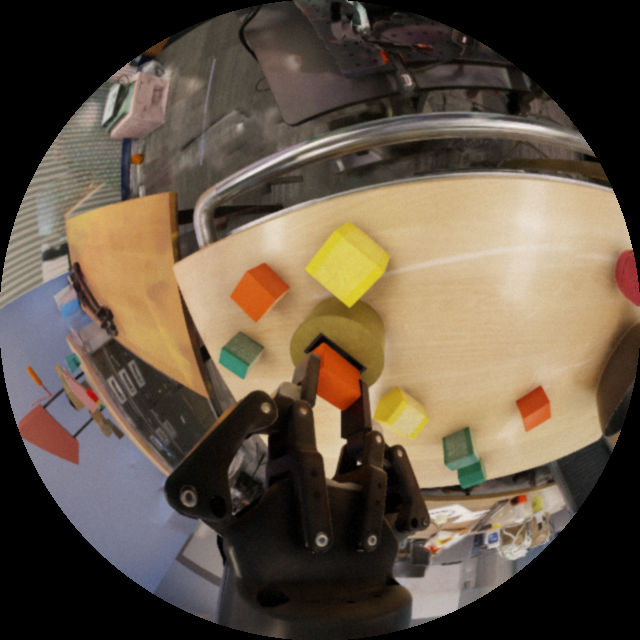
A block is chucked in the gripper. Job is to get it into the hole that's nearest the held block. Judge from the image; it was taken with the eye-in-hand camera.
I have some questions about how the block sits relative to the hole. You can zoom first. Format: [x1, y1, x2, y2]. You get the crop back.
[280, 310, 380, 410]
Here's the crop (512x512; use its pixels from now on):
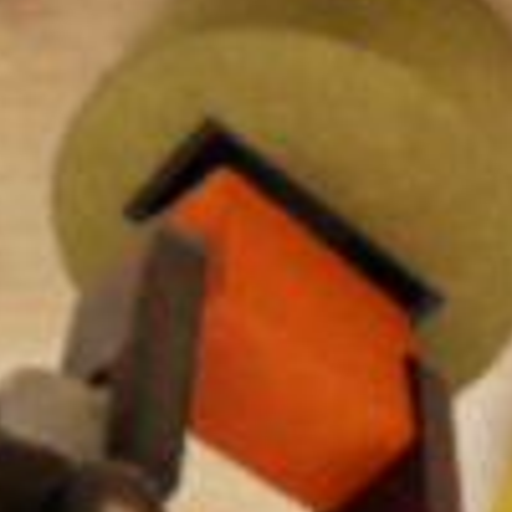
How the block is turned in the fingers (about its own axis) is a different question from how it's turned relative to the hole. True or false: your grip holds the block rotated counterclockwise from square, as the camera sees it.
False
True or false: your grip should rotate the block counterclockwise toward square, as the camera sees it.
True
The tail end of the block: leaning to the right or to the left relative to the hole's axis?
Right
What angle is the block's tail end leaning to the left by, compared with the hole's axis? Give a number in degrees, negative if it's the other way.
-13.1
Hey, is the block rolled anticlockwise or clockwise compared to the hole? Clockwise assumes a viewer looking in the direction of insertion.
Clockwise
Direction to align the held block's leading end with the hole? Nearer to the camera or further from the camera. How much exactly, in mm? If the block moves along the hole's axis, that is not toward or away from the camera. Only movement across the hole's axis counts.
0.3 mm further
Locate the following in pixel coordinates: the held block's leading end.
(272, 274)
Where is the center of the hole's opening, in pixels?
(281, 257)
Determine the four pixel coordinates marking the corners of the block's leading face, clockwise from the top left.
(129, 235), (225, 159), (408, 309), (312, 372)
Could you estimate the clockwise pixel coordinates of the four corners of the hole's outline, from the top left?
(217, 129), (430, 295), (338, 368), (136, 217)
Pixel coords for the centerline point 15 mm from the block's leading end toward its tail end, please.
(271, 351)
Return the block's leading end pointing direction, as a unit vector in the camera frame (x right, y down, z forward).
[0.06, -0.50, 0.86]
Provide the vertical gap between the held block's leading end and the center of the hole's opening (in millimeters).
4.7
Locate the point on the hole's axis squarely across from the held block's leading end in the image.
(274, 276)
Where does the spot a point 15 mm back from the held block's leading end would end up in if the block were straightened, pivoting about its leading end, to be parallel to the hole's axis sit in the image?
(245, 344)
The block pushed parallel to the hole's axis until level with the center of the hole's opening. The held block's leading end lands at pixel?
(280, 254)
